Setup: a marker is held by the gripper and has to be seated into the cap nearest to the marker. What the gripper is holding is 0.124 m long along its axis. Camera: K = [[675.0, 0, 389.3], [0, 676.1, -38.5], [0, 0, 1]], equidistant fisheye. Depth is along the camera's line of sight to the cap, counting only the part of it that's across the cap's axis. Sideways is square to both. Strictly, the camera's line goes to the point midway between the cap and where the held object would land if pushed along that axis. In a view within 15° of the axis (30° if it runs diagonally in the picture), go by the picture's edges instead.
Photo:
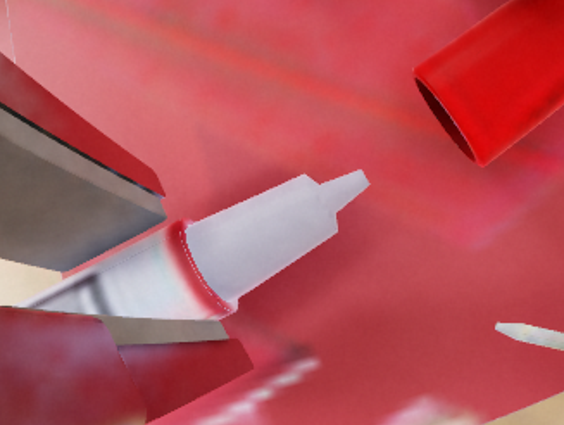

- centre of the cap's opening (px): [444, 120]
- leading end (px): [365, 177]
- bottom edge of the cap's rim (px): [474, 162]
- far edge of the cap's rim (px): [440, 123]
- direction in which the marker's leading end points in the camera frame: [0.86, -0.48, 0.17]
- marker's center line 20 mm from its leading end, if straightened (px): [242, 257]
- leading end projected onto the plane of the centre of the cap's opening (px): [444, 122]
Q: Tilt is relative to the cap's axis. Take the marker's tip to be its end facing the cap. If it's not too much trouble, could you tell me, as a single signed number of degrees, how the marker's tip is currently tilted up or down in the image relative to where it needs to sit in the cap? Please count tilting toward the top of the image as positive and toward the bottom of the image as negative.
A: -4°
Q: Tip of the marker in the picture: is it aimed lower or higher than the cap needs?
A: lower
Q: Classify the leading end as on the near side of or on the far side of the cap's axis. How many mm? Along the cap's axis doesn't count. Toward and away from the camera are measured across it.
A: 1.9 mm to the far side
